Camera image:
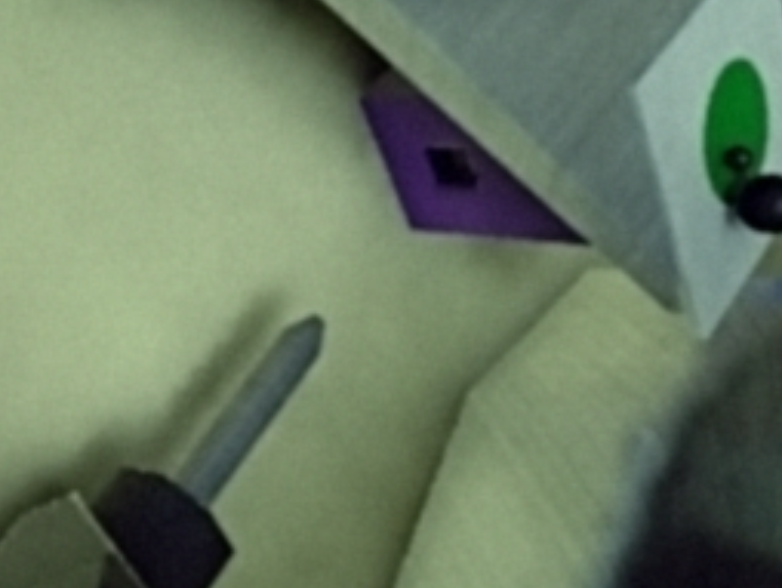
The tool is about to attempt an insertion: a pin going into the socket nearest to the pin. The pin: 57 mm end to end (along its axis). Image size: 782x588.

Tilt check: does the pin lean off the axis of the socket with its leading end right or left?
Left
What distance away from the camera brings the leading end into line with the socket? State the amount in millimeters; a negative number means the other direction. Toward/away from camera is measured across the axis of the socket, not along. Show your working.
Leading end at [318, 318], socket at [448, 169]
Gap along the axis ≈ 33.1 mm
Pushed straight in, it lands at [466, 153]
Its miss has a component of 23.5 px closer to the camera
Scale that way ≈ 5.53 px/mm
Offset = 23.5 / 5.53 = 4.2 mm
Answer: 4.2
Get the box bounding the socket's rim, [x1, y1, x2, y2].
[419, 149, 477, 189]
